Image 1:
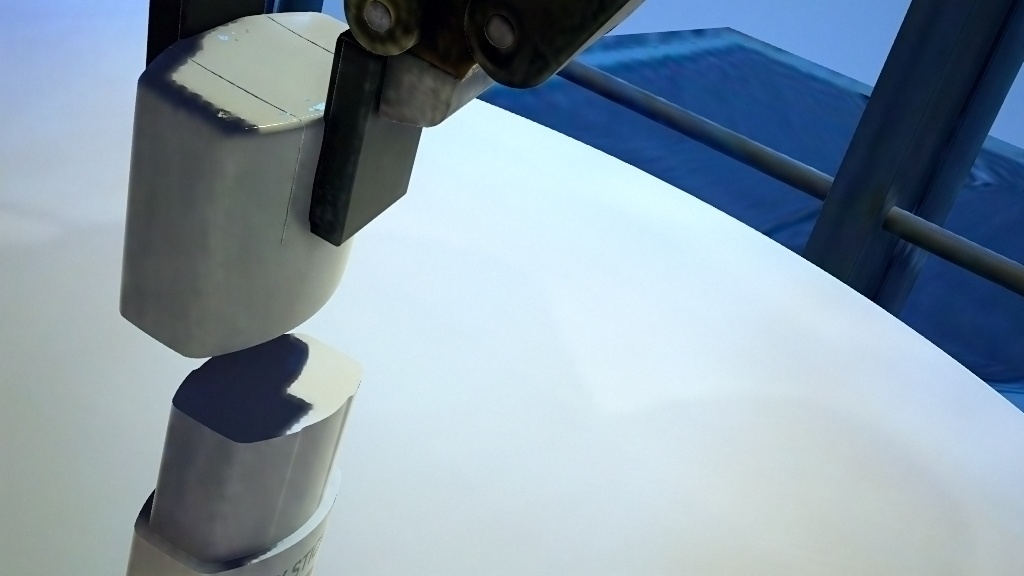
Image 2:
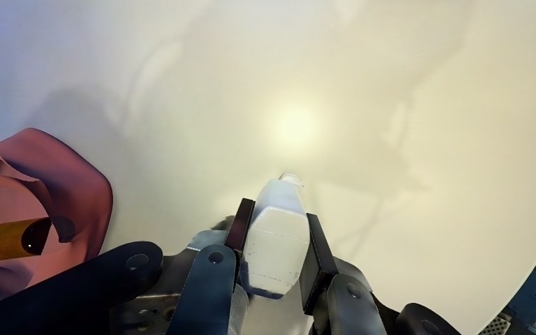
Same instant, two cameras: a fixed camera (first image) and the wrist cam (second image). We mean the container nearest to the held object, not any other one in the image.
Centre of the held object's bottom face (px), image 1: (241, 280)
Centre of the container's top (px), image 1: (275, 382)
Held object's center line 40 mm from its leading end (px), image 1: (276, 88)
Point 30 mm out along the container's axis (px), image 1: (311, 239)
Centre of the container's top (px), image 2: (289, 209)
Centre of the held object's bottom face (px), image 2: (274, 211)
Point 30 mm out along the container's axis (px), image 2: (292, 222)
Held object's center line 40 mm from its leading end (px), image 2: (273, 250)
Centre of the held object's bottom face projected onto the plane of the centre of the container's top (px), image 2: (275, 205)
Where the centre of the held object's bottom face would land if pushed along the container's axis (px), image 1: (224, 354)

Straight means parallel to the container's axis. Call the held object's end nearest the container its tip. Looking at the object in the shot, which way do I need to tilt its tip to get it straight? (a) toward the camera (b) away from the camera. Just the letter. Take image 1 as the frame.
a

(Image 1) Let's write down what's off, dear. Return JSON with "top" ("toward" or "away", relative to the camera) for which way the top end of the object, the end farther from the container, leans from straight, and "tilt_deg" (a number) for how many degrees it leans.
{"top": "toward", "tilt_deg": 10}

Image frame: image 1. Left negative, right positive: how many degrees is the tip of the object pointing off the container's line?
2°

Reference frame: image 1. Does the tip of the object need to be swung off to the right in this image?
No.

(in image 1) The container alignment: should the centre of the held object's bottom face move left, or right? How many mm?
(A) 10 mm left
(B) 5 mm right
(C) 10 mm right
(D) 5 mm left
C

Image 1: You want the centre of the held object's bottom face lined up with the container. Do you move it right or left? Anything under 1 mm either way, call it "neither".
Right

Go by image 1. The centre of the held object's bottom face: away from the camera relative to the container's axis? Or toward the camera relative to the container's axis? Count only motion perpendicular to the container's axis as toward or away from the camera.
Away

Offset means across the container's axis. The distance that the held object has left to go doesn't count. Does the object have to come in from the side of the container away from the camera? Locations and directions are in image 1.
Yes
